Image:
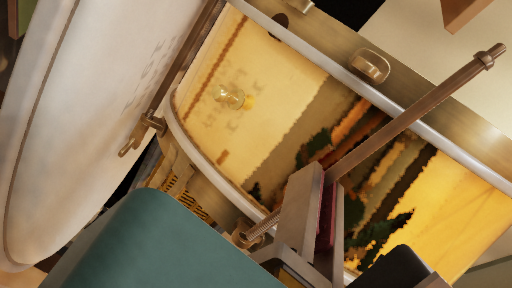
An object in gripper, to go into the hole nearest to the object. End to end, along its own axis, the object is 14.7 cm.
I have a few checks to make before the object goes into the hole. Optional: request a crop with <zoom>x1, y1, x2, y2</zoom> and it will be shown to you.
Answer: <zoom>200, 180, 300, 280</zoom>
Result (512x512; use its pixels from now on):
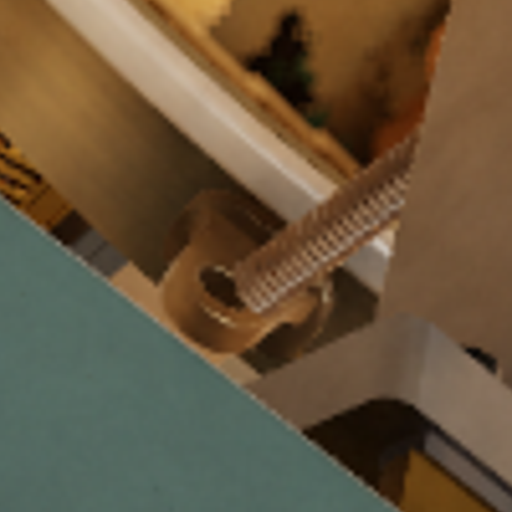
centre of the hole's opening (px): (225, 286)
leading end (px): (249, 293)
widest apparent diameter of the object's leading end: 61 px
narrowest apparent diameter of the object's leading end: 29 px
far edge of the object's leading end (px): (258, 281)
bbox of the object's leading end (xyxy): [228, 267, 270, 320]
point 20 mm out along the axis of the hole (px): (322, 152)
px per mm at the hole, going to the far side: 4.3
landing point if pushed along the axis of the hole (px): (218, 336)
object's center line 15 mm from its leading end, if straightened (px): (327, 187)
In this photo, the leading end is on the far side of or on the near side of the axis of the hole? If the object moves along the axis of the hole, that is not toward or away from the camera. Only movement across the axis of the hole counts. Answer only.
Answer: near side
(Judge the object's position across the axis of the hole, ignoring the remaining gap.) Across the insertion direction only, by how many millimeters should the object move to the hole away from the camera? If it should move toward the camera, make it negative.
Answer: +9.7 mm
